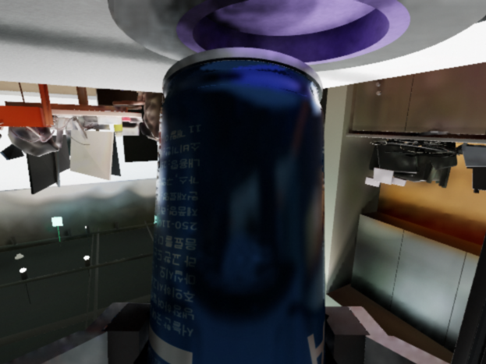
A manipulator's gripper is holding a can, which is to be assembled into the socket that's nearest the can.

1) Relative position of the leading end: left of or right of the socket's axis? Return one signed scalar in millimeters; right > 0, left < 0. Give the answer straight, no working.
-13
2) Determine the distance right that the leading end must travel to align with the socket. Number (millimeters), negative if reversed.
13
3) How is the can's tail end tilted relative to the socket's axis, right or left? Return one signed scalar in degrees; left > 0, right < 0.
-1
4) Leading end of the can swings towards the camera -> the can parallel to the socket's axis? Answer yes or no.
yes
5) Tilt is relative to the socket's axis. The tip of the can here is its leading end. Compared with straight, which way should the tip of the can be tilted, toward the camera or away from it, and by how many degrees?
Toward the camera, 18°
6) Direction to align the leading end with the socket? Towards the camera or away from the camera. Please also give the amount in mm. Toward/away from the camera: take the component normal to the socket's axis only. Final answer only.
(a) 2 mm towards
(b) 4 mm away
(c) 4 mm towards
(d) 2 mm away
a
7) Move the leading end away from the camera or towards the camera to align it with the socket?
towards
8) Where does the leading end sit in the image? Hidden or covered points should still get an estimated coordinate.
(243, 95)
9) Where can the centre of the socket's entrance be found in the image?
(285, 41)
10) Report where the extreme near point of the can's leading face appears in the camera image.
(235, 45)
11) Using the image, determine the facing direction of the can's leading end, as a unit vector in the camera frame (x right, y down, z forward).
[0.02, -1.00, 0.08]
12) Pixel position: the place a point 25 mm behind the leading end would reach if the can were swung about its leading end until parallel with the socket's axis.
(242, 168)
